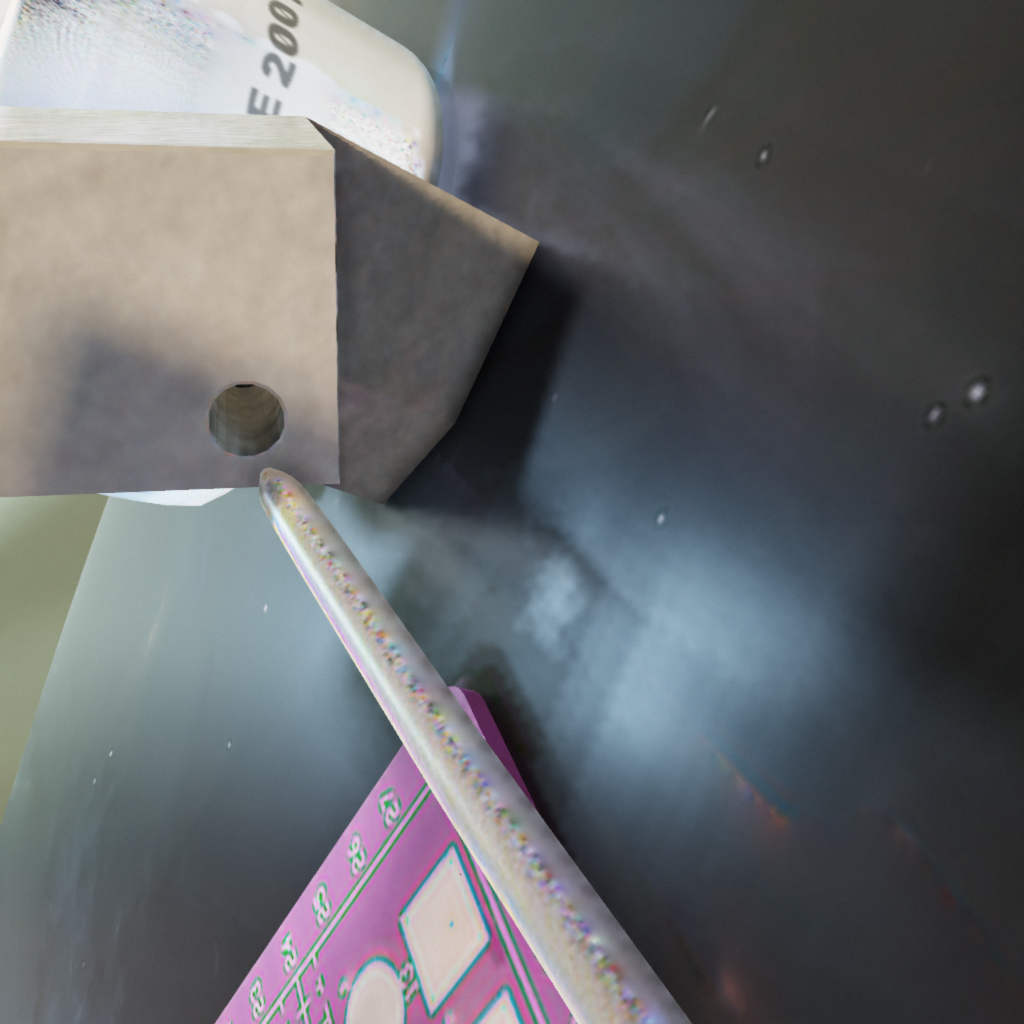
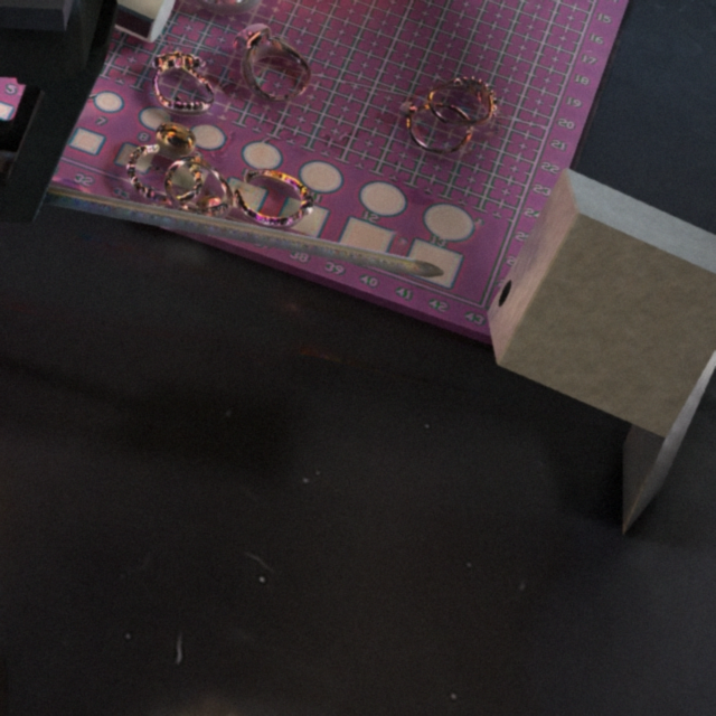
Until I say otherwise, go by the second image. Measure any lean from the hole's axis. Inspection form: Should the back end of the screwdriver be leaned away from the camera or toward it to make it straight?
The back end should be leaned 15° toward the camera.
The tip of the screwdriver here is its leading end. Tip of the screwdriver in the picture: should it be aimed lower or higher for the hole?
lower
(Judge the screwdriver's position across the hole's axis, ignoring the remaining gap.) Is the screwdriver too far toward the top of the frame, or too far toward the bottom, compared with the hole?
Too far toward the bottom
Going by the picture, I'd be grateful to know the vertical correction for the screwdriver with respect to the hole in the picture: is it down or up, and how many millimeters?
Up, 2 mm
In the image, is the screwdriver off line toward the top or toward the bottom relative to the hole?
Toward the bottom
